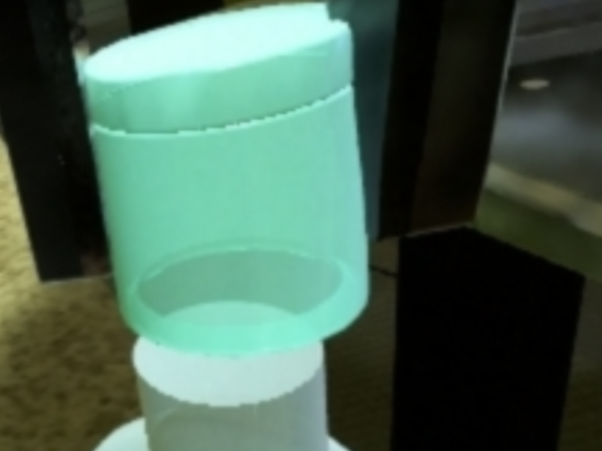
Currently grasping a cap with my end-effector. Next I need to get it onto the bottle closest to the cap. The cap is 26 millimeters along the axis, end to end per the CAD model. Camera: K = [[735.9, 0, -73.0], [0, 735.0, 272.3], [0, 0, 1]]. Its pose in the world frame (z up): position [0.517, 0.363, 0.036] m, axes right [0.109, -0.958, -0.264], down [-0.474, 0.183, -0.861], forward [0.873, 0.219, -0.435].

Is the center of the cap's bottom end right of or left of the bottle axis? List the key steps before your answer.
Leading end at [236, 296], bottle at [223, 348]
Gap along the axis ≈ 4.2 mm
Pushed straight on, it lands at [239, 331]
Its miss has a component of 17.7 px right
Scale that way ≈ 10.72 px/mm
Offset = 17.7 / 10.72 = 1.7 mm
Final answer: right

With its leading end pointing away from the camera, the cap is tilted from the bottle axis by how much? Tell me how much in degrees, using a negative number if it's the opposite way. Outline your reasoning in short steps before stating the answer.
If it were straight, the cap would be seen about 58° from end-on
It's seen about 61° from end-on
Its top leans 61 - 58 = 3° farther from the camera, so its leading end points closer to the camera
Final answer: -3

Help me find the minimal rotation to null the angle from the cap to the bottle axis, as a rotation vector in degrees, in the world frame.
[0, -3, 0]

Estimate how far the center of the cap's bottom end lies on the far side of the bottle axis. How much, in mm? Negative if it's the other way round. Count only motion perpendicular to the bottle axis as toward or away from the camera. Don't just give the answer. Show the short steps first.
Leading end at [236, 296], bottle at [223, 348]
Gap along the axis ≈ 4.2 mm
Pushed straight on, it lands at [239, 331]
Its miss has a component of 16.4 px farther from the camera
Scale that way ≈ 5.73 px/mm
Offset = 16.4 / 5.73 = 2.9 mm
Final answer: 2.9

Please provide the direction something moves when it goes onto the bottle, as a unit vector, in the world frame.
[0.00, 0.00, -1.00]

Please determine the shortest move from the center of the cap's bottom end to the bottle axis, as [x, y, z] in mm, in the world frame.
[-2.5, 2.1, 0.0]

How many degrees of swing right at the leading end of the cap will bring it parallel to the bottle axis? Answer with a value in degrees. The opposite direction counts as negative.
0

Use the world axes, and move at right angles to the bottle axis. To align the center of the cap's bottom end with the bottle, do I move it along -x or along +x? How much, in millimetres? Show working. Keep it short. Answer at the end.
Move right ≈ -1.6 mm, along [-0.18, -0.98, 0.00]
Move farther from the camera ≈ -2.9 mm, along [0.98, -0.18, 0.00]
x: -1.6 × -0.18 + -2.9 × 0.98 = -2.6 mm
Final answer: 2.6 mm -x
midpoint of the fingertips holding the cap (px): [222, 193]
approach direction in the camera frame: [0.26, 0.86, 0.43]
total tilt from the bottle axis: 3°
